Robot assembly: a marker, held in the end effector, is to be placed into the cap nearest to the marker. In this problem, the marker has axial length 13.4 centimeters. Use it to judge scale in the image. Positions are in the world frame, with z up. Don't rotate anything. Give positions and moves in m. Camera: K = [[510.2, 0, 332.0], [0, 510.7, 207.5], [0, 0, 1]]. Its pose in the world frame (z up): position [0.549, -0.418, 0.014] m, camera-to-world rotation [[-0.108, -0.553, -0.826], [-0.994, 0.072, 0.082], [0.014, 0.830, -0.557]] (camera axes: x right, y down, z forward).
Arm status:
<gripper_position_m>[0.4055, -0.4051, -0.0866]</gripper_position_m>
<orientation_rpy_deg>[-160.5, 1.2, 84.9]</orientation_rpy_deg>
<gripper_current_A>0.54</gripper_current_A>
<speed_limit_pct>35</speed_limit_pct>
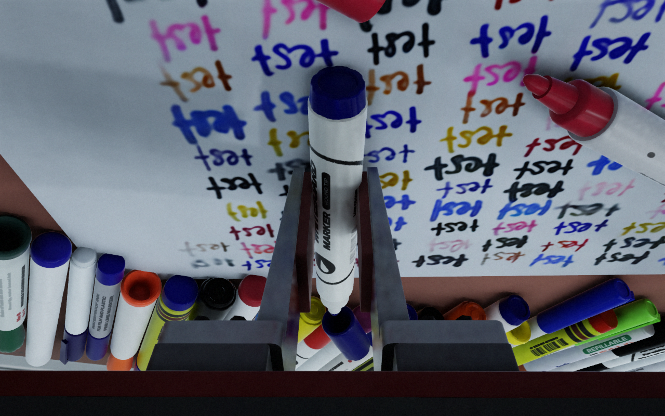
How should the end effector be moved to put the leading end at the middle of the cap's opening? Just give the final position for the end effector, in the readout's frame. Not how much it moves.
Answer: [0.4003, -0.4061, -0.0861]
